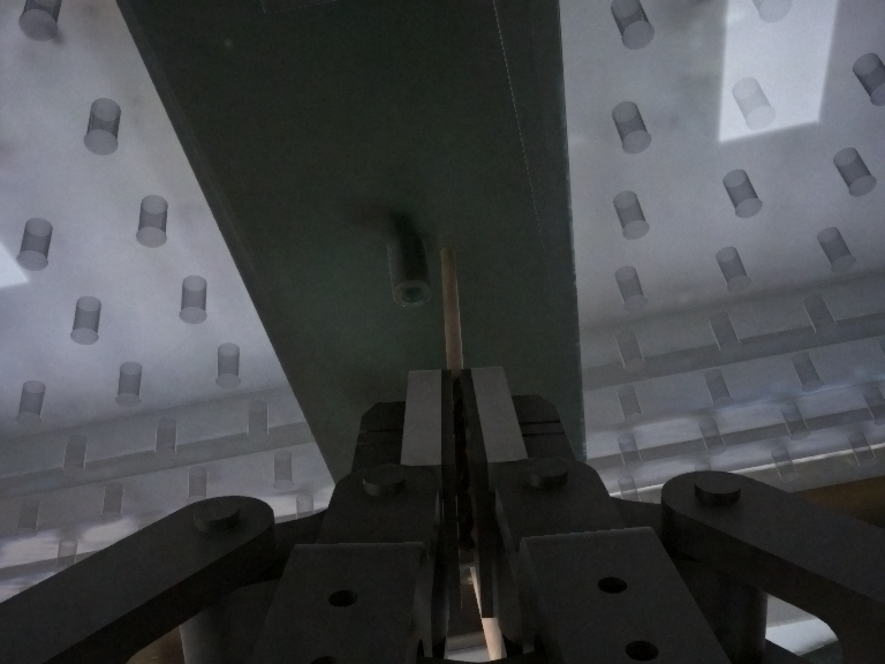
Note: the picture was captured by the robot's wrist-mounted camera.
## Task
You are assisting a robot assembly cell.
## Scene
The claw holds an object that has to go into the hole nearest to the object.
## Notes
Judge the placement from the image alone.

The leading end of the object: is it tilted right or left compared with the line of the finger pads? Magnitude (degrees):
0 degrees

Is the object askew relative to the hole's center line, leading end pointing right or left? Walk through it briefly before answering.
Leading end at x=447, y=251
50 mm back along its center line: x=463, y=489
If it were straight, that would be at x=491, y=497
The difference has a component of 27.4 px left
At about 7.01 px/mm, that's 27.4 / 7.01 = 3.9 mm
Its rear end leans asin(3.9 / 50) = 4° that way, so its leading end points right
Answer: Right

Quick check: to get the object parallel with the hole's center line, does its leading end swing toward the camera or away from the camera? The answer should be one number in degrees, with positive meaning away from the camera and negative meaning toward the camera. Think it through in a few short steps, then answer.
If it were straight, the object would be seen about 46° from end-on
It's seen about 42° from end-on
Its rear end leans 46 - 42 = 4° toward the camera, so its leading end points away from the camera
Answer: -4

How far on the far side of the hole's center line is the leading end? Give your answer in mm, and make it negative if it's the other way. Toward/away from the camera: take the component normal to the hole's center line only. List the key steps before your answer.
Leading end at x=447, y=251, hole at x=412, y=295
Gap along the axis ≈ 9.8 mm
Pushed straight in, it lands at x=440, y=213
Its miss has a component of 76.3 px toward the camera
Scale that way ≈ 3.67 px/mm
Offset = 76.3 / 3.67 = 20.8 mm
Answer: -20.8

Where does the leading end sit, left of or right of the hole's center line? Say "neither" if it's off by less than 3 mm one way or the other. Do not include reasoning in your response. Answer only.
Right

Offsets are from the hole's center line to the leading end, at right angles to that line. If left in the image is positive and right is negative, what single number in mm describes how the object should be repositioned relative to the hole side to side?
+7.7 mm

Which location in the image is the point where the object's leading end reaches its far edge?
x=448, y=256

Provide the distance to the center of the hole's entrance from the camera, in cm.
19.6 cm

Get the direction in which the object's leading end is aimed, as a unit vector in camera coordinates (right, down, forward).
[-0.04, -0.73, 0.68]

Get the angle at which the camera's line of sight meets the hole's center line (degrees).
48 degrees
